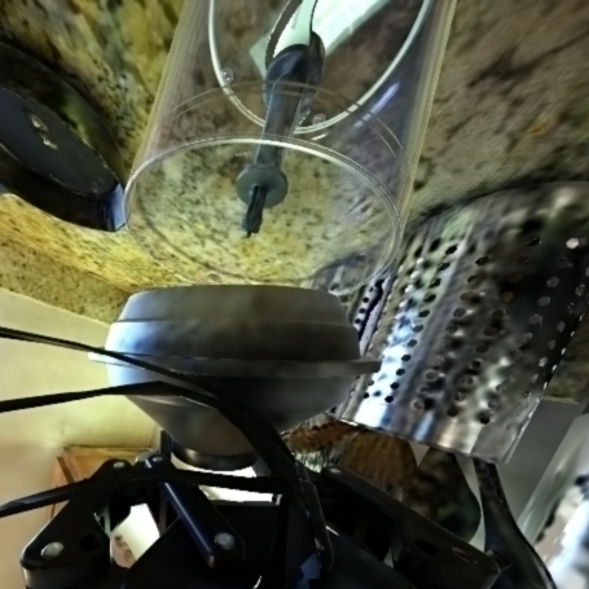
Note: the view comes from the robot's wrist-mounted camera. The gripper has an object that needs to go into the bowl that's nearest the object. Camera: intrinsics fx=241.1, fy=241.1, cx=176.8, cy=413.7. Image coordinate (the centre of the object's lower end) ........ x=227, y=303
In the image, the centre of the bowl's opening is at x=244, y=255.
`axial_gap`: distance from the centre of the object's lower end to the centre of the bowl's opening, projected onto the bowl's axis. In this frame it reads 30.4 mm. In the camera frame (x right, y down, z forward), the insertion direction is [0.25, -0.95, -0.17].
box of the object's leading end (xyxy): [128, 282, 341, 313]
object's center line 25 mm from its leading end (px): x=222, y=352
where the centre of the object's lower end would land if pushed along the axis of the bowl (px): x=244, y=242
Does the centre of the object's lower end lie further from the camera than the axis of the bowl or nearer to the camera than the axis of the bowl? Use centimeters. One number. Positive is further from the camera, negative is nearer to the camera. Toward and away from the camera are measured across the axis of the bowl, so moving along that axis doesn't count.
-1.2
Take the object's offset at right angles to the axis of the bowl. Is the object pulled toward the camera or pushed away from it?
pulled
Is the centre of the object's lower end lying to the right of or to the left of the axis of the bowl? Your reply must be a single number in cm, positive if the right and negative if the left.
-0.2
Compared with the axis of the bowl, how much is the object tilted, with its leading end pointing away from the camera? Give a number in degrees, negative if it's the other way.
-9
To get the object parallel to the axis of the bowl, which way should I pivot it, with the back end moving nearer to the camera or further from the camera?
nearer
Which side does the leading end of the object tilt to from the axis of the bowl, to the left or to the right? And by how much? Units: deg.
12° left
